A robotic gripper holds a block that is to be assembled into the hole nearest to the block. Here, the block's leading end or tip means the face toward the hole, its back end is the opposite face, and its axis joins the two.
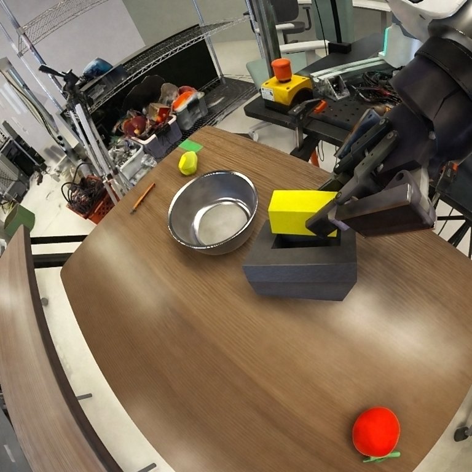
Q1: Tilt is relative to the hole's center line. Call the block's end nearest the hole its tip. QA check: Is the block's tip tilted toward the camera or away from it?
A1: The tip is tilted 14° away from the camera.
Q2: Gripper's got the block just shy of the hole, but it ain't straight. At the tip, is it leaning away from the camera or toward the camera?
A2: Away
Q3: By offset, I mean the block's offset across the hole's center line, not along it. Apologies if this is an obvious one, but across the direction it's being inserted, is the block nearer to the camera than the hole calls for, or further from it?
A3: further
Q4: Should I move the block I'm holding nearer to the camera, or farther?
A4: I should move it nearer.
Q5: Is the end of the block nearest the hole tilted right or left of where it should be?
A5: left
